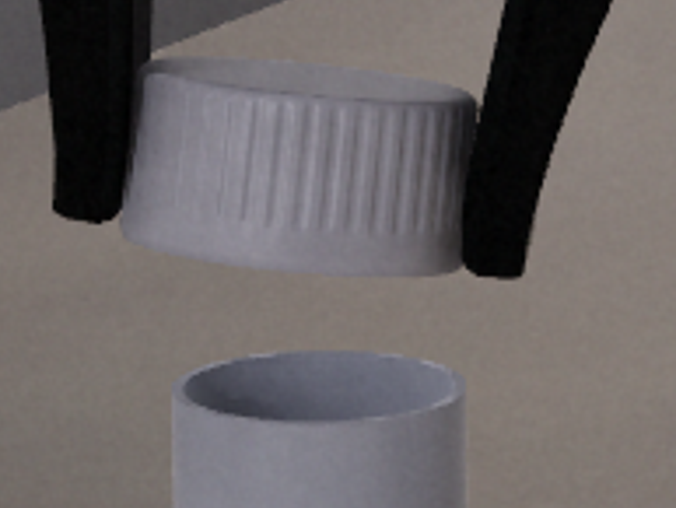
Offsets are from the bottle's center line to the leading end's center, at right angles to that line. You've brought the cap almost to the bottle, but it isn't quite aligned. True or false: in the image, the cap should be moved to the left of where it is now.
False

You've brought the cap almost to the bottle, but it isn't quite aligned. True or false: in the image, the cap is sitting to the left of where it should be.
True

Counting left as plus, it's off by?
2.6 mm

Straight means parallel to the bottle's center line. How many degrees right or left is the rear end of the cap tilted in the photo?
6° right.

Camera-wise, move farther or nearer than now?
Farther

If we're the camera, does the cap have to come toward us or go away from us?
away from us

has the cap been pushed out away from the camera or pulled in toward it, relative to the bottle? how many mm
pulled in toward the camera, 2.9 mm

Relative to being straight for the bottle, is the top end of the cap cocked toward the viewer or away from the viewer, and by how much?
Away from the viewer, 6°
